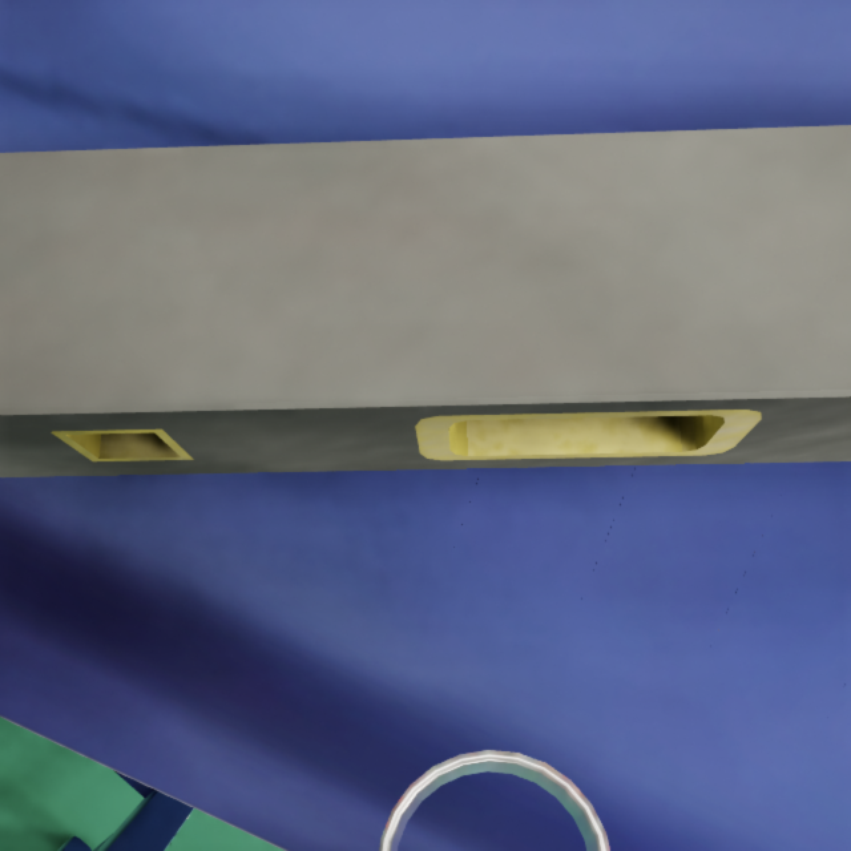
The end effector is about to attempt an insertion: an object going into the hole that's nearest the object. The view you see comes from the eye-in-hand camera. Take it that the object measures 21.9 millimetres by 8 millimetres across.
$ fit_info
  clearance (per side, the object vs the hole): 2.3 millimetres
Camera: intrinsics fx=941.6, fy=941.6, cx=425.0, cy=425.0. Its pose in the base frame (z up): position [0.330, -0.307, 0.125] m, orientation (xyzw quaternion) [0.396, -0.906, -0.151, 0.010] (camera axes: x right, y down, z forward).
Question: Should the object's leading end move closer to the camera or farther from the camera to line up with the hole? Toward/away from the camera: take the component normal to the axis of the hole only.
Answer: farther
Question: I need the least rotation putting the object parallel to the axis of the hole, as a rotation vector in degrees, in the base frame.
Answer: [-6, -6, -2]
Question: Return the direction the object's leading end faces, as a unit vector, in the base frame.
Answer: [0.60, -0.44, -0.67]
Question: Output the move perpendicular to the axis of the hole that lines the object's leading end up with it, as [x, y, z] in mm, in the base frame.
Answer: [-7.9, -6.4, -3.2]
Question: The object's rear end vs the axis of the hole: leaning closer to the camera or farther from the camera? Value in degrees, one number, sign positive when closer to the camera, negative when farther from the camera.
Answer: 8.3
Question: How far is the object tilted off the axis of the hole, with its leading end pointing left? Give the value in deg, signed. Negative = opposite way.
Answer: 1.9
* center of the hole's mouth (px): [581, 437]
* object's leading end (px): [487, 755]
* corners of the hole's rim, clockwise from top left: [448, 420], [731, 414], [700, 451], [450, 456]
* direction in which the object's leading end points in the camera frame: [-0.02, -0.90, 0.44]
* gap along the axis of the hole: 30 mm
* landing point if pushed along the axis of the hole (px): [479, 430]
